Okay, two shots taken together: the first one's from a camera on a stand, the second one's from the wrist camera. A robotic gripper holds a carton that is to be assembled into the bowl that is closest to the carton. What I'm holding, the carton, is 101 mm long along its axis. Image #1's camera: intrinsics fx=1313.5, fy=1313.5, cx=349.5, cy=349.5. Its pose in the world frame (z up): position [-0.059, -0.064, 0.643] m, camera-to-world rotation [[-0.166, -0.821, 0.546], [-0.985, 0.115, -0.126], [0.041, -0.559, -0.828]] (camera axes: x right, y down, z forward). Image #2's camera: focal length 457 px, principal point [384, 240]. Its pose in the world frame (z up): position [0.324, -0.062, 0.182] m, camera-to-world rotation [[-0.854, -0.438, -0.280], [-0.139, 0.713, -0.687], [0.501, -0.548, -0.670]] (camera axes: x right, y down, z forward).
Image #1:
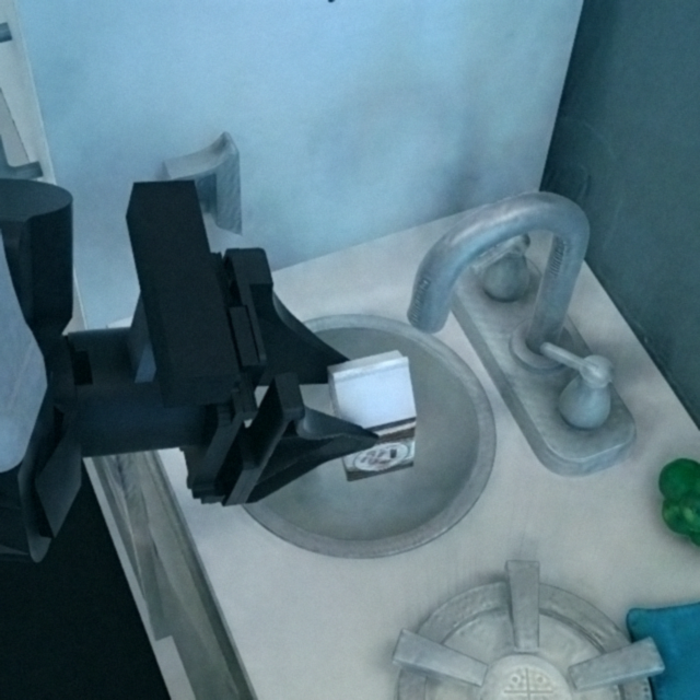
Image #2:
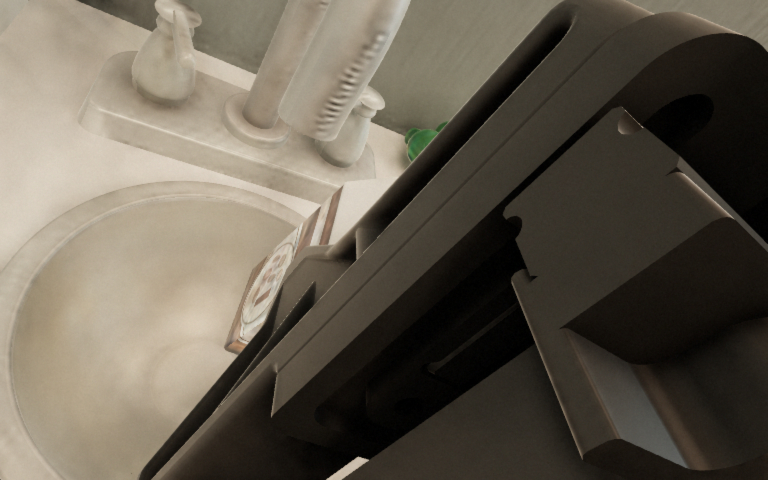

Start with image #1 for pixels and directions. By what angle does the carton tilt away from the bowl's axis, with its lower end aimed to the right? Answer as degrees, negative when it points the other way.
3
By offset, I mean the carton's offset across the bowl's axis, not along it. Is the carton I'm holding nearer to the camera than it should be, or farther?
It's nearer than it should be.
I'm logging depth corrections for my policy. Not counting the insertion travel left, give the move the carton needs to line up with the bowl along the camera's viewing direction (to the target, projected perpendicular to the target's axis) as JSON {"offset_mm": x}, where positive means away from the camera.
{"offset_mm": 16}
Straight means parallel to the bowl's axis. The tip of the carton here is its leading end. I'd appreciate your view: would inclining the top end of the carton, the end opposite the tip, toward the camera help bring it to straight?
No
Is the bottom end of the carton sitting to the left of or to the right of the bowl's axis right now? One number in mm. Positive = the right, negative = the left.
10
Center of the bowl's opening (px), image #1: [356, 427]
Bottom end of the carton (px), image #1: [372, 442]
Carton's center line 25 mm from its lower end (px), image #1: [372, 425]
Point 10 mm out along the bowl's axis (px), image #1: [356, 418]
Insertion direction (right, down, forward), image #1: [-0.04, 0.56, 0.83]
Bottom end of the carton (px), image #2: [280, 323]
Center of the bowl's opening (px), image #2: [227, 329]
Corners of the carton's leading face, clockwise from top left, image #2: [253, 266], [328, 301], [309, 381], [222, 349]
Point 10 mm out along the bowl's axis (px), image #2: [234, 319]
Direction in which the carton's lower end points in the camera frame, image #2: [-0.60, 0.42, 0.68]
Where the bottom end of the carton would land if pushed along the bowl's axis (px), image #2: [271, 334]
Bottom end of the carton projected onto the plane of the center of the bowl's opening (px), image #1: [371, 453]
